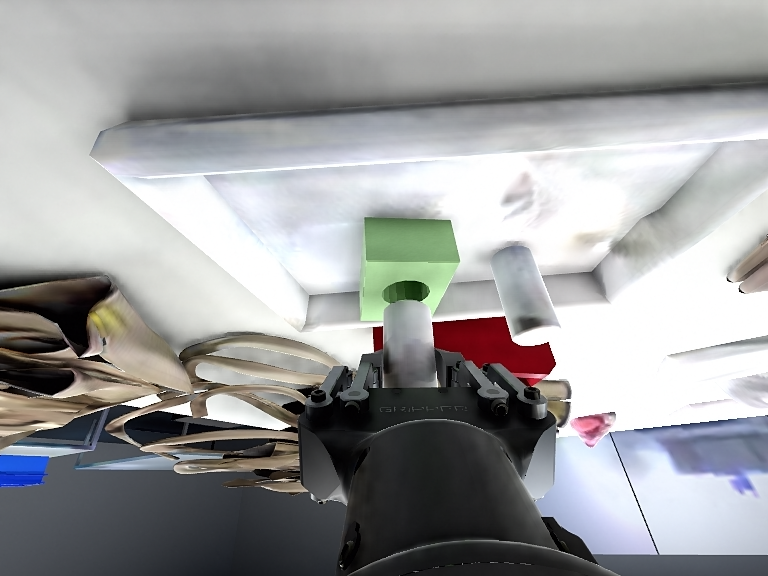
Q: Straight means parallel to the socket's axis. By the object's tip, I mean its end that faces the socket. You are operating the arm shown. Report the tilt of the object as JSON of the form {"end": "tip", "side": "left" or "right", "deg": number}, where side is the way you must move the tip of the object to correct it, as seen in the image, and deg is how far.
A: {"end": "tip", "side": "left", "deg": 3}

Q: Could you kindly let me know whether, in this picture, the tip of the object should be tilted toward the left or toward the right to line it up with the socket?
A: The tip should be tilted toward the left.
